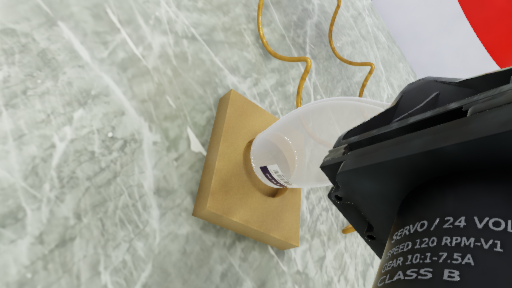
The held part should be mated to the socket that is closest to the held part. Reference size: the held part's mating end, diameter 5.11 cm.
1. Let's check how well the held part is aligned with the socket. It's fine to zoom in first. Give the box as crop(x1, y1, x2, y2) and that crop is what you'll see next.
crop(200, 60, 380, 240)
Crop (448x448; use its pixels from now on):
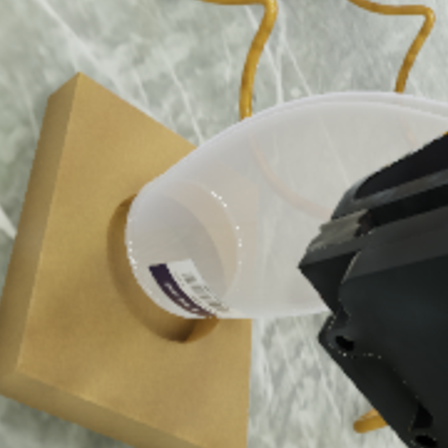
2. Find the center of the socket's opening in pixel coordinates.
[169, 265]
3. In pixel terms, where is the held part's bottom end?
[185, 245]
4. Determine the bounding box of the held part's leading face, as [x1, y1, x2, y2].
[124, 175, 241, 318]
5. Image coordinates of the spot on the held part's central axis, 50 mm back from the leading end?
[291, 210]
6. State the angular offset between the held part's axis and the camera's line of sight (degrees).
39 deg
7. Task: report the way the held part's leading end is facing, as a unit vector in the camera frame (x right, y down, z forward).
[-0.56, 0.24, 0.80]
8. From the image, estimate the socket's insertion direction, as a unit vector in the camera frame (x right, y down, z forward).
[-0.64, 0.37, 0.68]
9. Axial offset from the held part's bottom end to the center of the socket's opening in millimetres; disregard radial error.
7.3 mm
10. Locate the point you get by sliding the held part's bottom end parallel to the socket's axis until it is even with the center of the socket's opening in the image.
[170, 252]
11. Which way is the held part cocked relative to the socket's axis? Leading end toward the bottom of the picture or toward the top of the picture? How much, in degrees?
up, 5 deg
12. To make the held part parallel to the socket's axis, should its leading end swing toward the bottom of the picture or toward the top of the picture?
down
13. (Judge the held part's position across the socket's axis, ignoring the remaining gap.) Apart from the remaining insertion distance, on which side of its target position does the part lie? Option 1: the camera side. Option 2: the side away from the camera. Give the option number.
2
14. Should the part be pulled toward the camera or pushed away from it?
pulled
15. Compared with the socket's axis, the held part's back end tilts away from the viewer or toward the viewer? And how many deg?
toward, 10 deg
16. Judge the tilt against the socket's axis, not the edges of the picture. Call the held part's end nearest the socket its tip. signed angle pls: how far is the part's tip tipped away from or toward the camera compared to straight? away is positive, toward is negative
+10°
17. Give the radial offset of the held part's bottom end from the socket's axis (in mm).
5.0 mm
